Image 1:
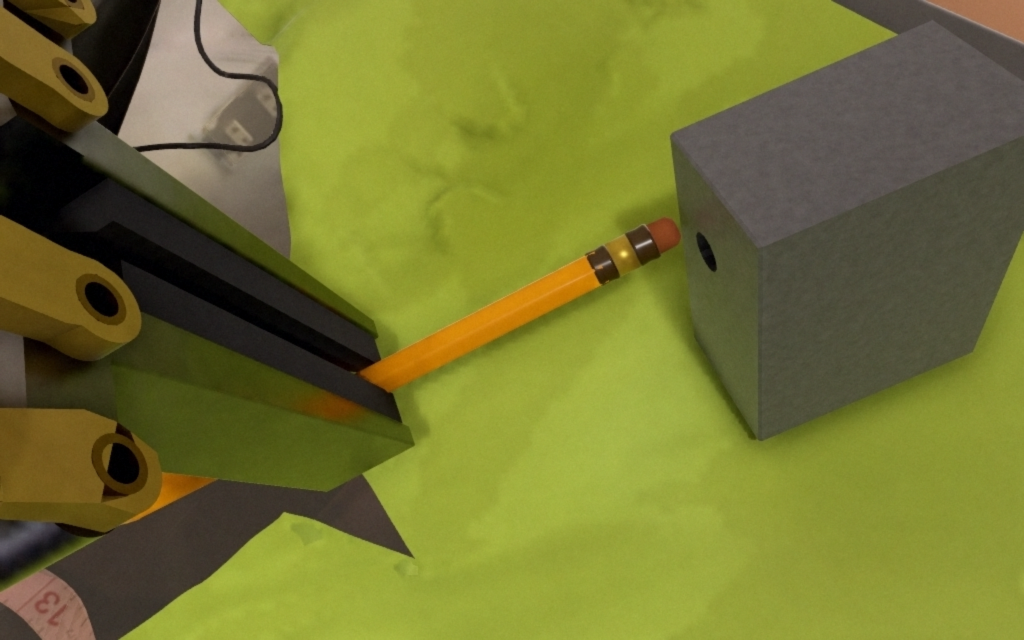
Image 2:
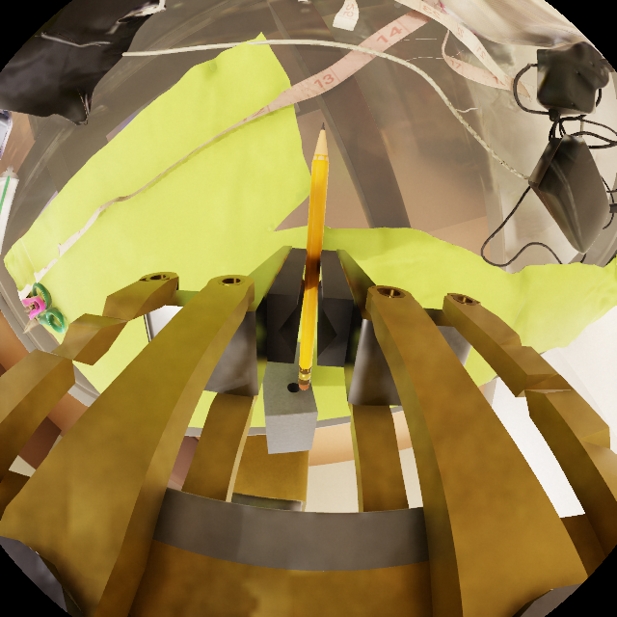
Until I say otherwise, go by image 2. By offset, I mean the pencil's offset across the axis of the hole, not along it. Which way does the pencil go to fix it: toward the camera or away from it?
Away from the camera, 2.1 mm.
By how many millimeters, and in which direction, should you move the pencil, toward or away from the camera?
2.1 mm away from the camera
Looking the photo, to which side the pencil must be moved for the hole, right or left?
Left
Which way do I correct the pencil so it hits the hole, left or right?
left
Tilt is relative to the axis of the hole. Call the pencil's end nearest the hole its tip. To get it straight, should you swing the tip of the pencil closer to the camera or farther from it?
farther
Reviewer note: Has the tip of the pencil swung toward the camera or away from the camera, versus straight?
The tip has swung 7° toward the camera.
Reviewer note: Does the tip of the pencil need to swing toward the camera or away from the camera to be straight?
The tip needs to swing 7° away from the camera.
